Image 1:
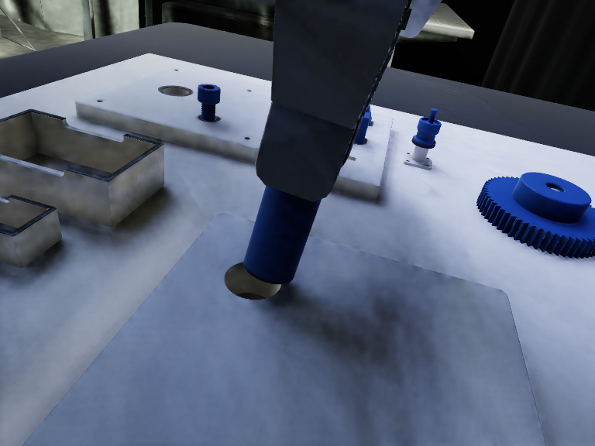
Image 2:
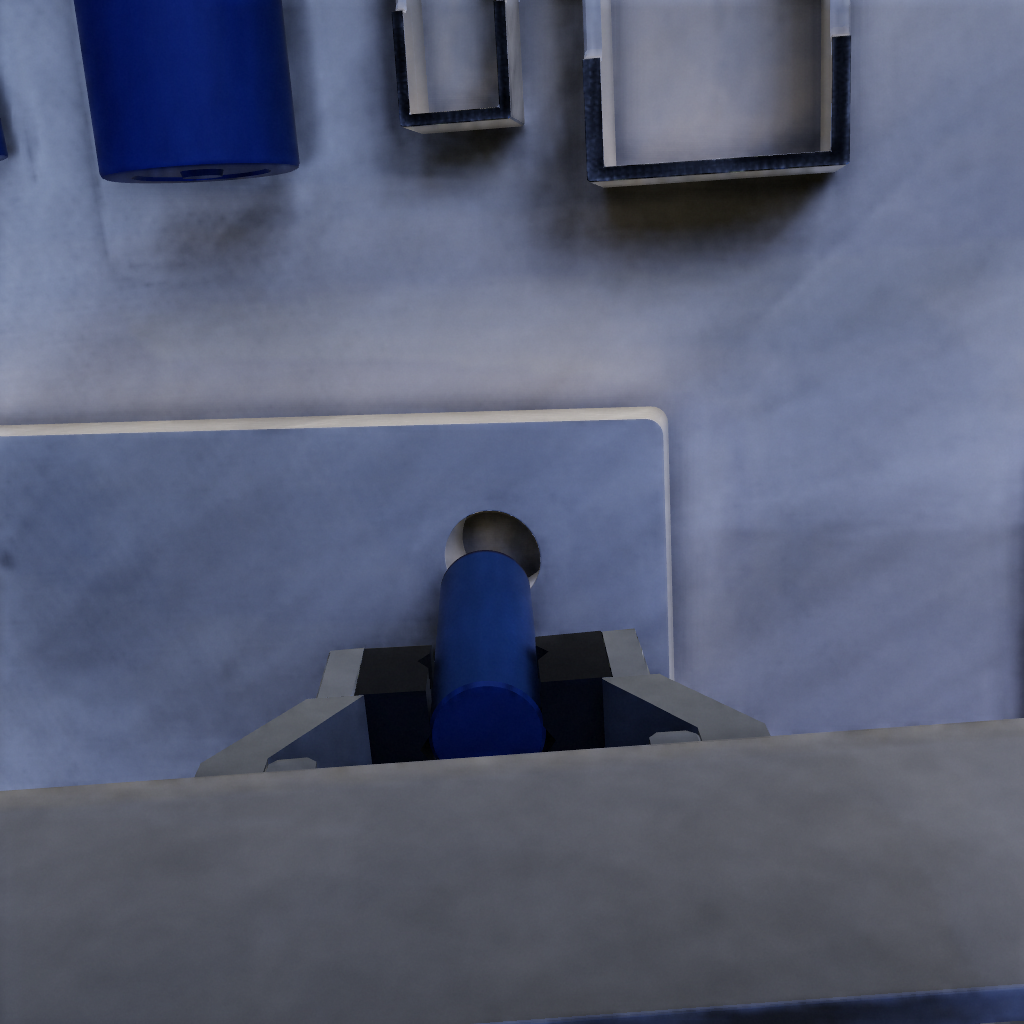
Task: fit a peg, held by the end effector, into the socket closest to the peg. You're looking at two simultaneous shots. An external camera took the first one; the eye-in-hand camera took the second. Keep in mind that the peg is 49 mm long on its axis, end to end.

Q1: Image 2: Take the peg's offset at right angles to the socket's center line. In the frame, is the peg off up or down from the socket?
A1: down

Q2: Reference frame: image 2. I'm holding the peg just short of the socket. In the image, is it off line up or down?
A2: down

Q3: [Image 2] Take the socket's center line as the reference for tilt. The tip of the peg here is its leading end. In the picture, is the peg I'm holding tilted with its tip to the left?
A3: Yes

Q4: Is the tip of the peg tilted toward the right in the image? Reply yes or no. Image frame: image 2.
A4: no

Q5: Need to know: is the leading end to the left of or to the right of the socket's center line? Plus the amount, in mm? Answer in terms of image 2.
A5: Left, 0.1 mm

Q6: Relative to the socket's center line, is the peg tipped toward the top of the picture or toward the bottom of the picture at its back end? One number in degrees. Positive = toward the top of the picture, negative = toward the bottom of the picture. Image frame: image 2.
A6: -5

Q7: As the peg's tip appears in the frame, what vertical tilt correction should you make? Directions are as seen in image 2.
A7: Tip tilted down
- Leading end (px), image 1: (268, 270)
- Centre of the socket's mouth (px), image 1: (253, 279)
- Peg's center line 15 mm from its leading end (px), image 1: (282, 225)
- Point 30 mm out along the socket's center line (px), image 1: (264, 194)
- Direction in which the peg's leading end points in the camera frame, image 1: [-0.30, 0.88, 0.37]
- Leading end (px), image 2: (485, 590)
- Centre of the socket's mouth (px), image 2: (492, 558)
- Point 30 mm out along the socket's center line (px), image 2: (452, 612)
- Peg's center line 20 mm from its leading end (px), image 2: (486, 640)
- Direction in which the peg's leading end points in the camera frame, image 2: [-0.03, -0.32, 0.95]
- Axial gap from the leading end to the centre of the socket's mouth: 5.5 mm
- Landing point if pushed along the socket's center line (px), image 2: (491, 581)
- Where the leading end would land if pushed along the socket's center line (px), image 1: (266, 284)

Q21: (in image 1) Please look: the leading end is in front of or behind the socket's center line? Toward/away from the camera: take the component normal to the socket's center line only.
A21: In front
